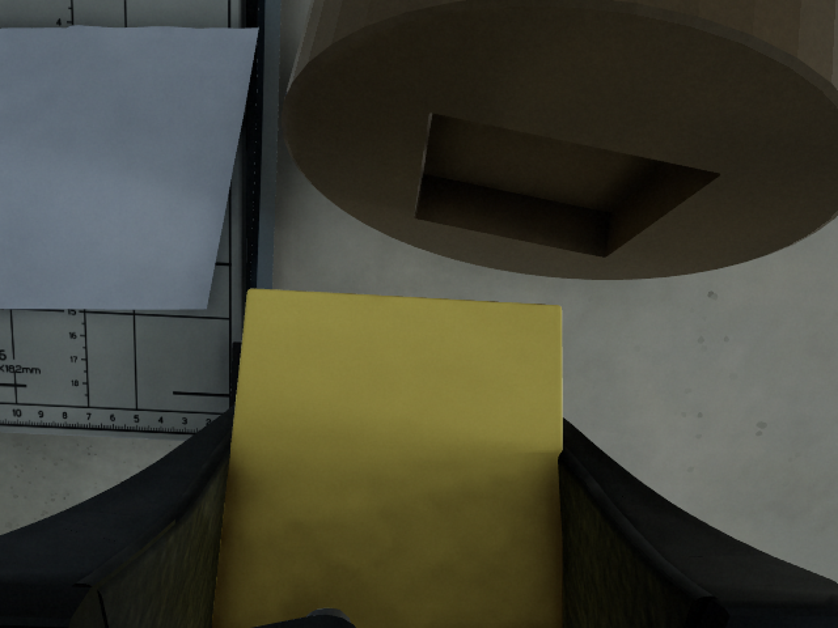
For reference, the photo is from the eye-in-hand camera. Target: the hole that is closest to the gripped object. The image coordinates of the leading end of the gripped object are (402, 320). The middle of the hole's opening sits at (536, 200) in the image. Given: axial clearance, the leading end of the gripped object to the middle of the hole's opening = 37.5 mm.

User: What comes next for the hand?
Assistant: Tilt the gripped object's back end 8.6 deg left, pivoting on its leading end. Move the gripped object 27 mm right and 2 mm away from the camera. Then guide it straight in.
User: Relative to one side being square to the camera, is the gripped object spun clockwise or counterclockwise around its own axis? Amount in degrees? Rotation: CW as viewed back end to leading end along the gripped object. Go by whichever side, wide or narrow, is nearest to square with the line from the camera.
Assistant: clockwise, 1.0 deg
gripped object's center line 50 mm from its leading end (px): (392, 536)
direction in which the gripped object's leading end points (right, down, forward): [0.04, -0.98, 0.18]
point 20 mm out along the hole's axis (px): (524, 274)
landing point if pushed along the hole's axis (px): (431, 180)
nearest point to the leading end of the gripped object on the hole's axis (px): (513, 342)
